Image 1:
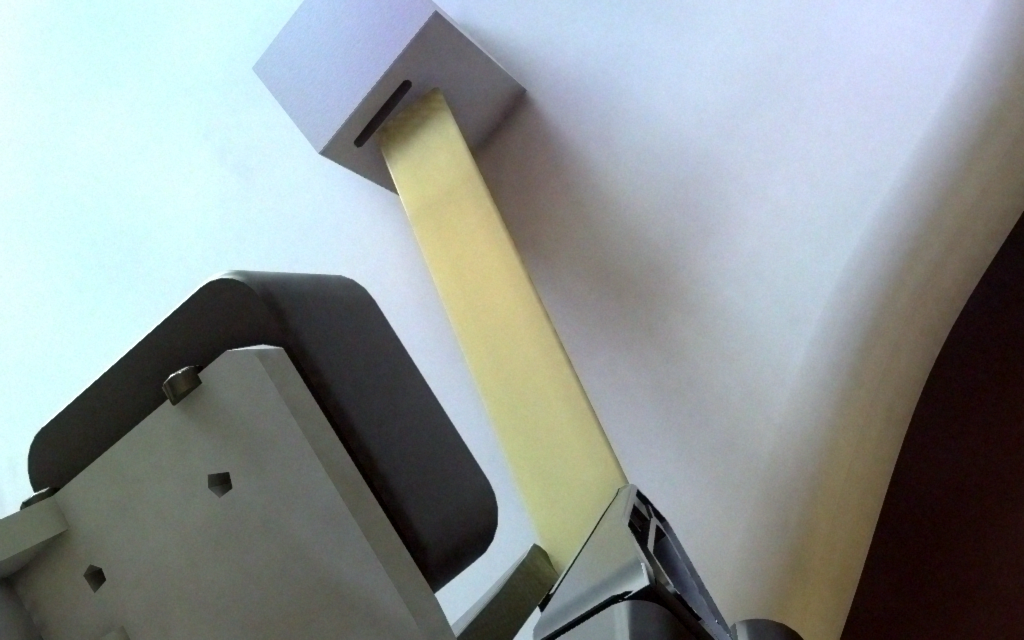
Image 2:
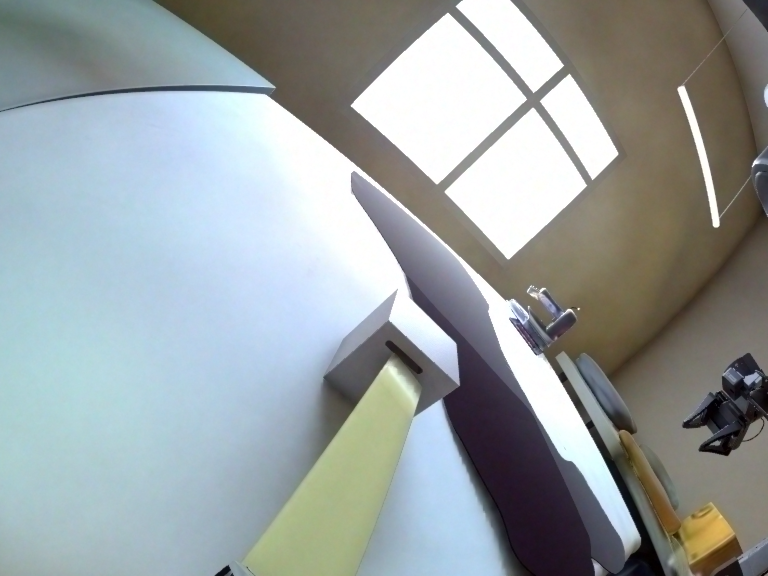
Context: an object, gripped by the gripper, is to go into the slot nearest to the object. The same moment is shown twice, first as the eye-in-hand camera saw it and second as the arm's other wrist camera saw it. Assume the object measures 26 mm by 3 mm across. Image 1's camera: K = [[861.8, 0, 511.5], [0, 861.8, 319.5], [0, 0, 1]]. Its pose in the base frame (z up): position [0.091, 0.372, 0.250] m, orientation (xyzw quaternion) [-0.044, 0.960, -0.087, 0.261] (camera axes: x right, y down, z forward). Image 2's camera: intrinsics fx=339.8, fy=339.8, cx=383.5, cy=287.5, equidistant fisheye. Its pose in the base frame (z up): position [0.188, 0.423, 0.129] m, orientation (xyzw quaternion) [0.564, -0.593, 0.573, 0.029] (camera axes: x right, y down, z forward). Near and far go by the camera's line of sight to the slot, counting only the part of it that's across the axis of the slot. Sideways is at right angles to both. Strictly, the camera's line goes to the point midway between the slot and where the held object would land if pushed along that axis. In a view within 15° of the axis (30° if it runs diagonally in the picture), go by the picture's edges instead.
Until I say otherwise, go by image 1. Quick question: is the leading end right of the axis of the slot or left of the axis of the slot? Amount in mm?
6.3 mm right
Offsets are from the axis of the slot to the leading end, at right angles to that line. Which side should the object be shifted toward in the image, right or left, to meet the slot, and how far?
Left, 6.3 mm
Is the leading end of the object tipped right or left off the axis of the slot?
right
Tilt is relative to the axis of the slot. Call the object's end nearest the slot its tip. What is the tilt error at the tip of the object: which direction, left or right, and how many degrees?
Right, 13°
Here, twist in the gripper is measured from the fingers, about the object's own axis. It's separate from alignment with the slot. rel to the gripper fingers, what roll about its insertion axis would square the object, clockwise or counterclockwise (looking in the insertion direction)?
counterclockwise
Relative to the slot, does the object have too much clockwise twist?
Yes.
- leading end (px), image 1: (407, 112)
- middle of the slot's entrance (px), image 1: (382, 114)
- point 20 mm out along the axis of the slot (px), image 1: (414, 150)
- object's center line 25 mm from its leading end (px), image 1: (431, 166)
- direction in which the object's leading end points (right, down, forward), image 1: [-0.36, -0.79, 0.50]
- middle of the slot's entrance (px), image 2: (404, 357)
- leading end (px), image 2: (407, 371)
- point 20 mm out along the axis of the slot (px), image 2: (400, 378)
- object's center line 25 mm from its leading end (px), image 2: (398, 389)
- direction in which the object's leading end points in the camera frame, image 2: [0.23, -0.12, 0.97]
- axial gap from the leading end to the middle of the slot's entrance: 4.9 mm
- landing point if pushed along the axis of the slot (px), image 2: (408, 367)
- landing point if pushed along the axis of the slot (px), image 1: (399, 103)
